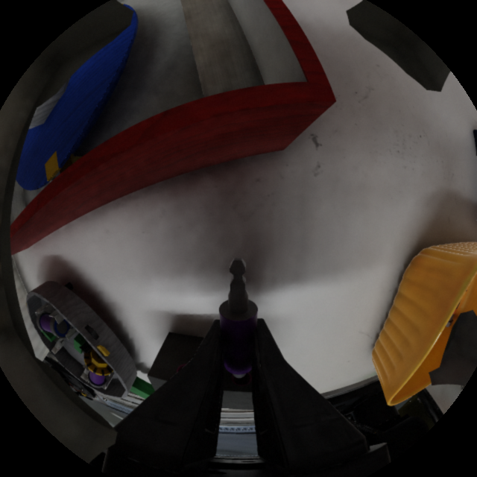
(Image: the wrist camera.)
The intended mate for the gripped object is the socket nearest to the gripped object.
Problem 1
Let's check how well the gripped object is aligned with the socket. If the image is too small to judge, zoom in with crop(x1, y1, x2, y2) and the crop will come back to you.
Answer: crop(190, 310, 290, 410)
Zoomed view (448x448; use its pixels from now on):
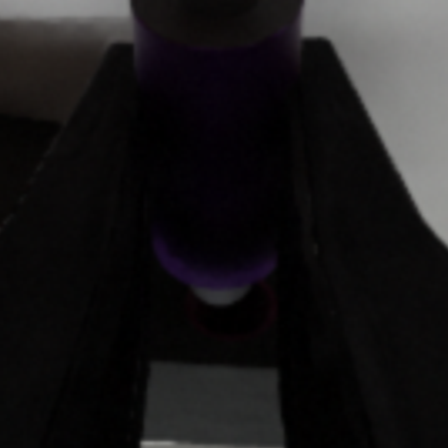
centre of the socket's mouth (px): [231, 304]
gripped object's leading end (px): [220, 289]
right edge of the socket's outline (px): [270, 307]
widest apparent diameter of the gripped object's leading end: 52 px
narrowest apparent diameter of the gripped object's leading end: 40 px
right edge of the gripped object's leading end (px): [246, 290]
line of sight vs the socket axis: 32°
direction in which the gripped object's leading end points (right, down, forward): [0.01, 0.96, 0.28]
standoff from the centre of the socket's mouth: 4.6 mm
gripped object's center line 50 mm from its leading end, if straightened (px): [245, 44]
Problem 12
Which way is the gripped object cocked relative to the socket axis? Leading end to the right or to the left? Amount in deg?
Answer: right, 3°
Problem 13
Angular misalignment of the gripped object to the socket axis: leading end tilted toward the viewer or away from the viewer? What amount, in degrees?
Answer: away, 1°
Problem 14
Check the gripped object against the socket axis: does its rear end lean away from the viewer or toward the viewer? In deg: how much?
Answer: toward, 1°
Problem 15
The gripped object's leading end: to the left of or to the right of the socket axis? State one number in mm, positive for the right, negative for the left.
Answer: -1.8
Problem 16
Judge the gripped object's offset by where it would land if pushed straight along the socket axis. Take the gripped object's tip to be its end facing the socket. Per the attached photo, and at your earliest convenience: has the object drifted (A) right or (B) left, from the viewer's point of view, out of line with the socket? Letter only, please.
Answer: B
